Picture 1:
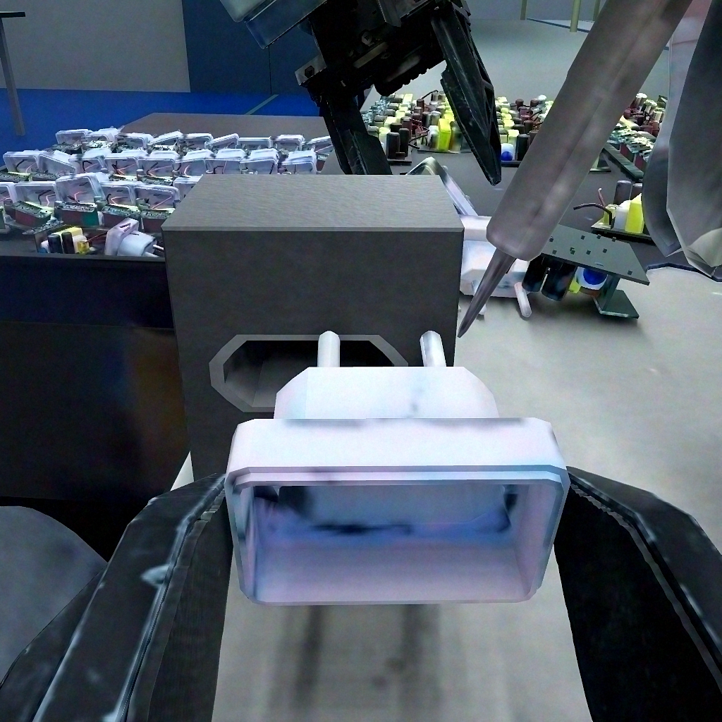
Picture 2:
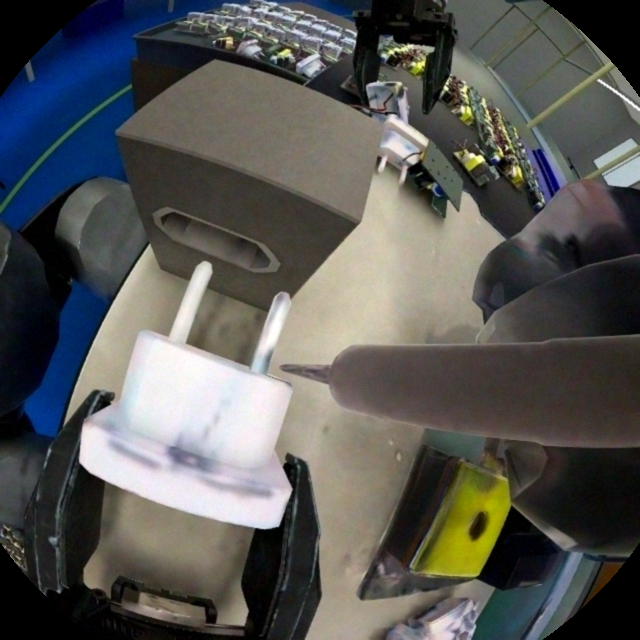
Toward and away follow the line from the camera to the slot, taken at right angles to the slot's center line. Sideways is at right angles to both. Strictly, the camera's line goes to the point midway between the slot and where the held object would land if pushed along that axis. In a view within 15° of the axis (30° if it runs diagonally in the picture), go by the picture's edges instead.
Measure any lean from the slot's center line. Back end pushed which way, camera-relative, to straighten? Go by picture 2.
Toward the camera.

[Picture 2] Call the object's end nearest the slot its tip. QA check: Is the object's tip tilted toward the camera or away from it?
The tip is tilted 9° toward the camera.

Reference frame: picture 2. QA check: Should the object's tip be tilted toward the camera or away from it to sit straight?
The tip should be tilted 9° away from the camera.

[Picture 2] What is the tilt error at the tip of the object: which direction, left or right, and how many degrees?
Left, 2°

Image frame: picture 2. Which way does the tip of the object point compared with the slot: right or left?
Left

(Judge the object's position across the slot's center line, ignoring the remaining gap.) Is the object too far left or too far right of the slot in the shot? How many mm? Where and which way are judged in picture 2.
Right, 12 mm

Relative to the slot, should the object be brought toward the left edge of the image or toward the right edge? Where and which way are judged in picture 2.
It should be brought toward the left edge.

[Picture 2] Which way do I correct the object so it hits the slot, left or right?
left

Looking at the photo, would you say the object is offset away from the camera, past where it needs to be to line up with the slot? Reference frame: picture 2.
No
